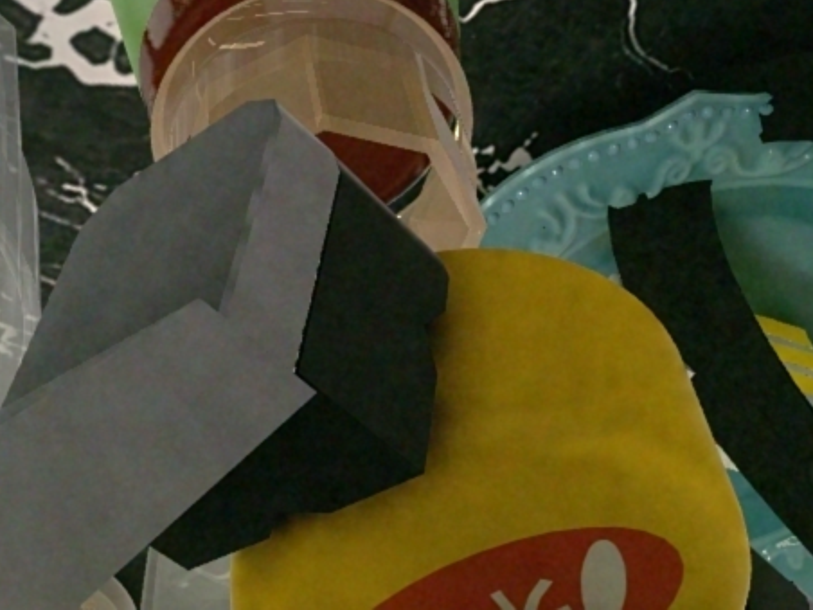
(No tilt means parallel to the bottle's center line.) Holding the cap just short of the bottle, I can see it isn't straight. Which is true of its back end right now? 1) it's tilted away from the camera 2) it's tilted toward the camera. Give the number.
2
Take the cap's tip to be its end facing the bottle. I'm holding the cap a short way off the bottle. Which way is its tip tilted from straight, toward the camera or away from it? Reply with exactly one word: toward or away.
away
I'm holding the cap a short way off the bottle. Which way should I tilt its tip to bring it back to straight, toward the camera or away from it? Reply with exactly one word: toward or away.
toward
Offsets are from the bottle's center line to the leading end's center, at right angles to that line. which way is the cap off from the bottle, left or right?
right
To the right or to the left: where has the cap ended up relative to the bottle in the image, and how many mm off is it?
To the right, 6.3 mm
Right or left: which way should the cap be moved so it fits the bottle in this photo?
left
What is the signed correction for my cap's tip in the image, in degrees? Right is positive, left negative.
-4°
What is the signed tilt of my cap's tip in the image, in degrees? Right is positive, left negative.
4°
